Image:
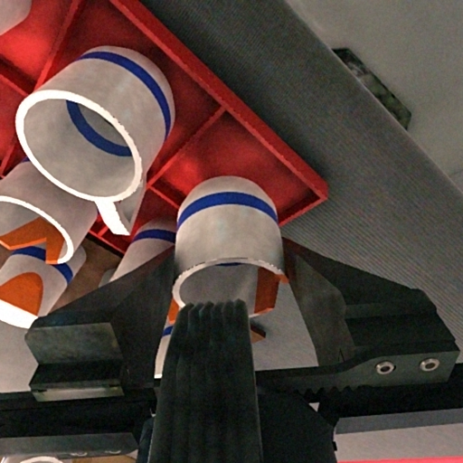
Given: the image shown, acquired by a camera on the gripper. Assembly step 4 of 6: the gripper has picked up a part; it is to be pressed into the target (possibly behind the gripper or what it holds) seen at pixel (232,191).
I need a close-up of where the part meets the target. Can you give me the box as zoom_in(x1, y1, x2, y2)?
zoom_in(90, 80, 370, 360)
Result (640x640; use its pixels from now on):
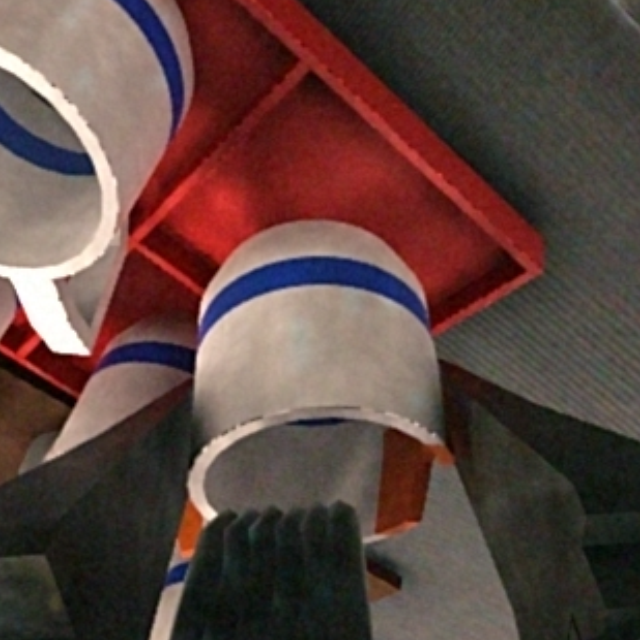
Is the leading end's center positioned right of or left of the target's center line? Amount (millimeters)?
Left, 1 mm
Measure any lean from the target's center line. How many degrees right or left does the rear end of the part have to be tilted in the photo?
14° left.
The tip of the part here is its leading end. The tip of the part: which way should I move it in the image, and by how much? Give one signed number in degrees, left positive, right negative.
-14°
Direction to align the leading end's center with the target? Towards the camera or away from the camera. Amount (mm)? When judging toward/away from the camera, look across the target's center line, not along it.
Towards, 1 mm
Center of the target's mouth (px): (325, 255)
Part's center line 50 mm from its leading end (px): (321, 455)
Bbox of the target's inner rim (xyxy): [137, 67, 528, 387]
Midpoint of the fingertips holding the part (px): (316, 379)
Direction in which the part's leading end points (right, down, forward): [-0.05, -0.75, 0.66]
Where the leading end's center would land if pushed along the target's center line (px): (322, 256)
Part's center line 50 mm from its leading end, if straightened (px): (266, 446)
